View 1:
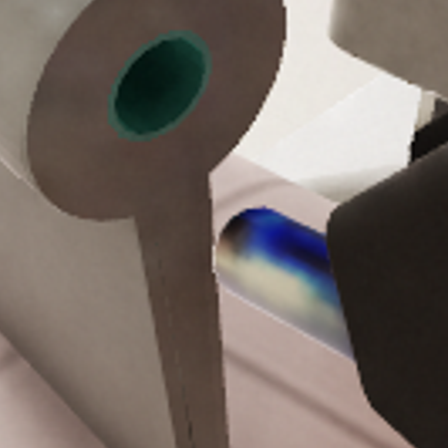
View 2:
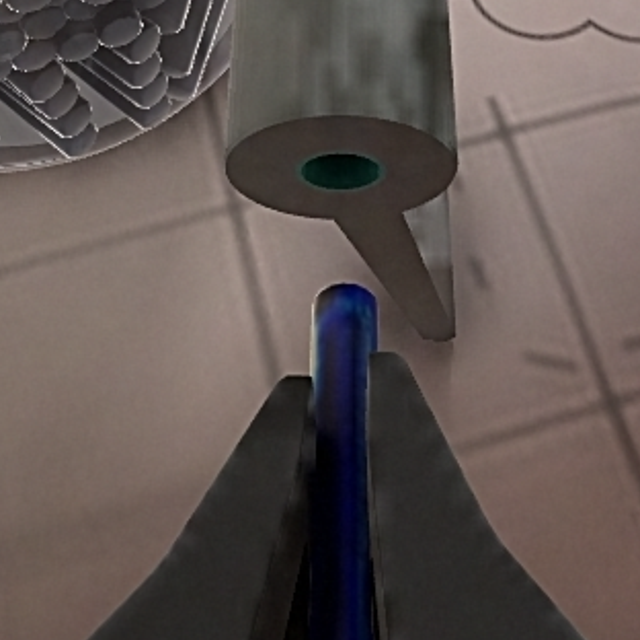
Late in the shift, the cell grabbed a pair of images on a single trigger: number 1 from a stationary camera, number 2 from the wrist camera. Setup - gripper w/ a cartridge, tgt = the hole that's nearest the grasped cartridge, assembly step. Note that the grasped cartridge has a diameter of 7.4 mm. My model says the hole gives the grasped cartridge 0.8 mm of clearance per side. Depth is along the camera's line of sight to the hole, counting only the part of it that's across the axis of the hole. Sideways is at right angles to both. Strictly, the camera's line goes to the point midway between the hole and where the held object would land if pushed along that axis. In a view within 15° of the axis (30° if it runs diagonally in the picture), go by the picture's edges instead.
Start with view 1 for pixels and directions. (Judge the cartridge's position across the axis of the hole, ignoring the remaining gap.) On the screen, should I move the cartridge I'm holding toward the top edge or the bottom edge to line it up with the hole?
top
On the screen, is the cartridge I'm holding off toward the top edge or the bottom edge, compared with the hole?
bottom
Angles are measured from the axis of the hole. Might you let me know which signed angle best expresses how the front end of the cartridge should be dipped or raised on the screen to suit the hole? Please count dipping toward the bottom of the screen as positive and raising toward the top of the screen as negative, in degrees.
-10.0°
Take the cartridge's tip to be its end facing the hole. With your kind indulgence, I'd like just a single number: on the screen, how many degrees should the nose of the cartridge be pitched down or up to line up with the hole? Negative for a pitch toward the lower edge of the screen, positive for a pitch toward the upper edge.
+10.0°
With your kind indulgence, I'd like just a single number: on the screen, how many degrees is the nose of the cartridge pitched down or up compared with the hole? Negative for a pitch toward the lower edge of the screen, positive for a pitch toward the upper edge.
-10.0°
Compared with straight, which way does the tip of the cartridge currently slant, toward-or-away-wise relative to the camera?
Away from the camera
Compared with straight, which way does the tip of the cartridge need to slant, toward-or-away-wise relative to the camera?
Toward the camera
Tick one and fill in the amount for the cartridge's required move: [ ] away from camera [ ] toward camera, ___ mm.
Toward camera, 6.5 mm
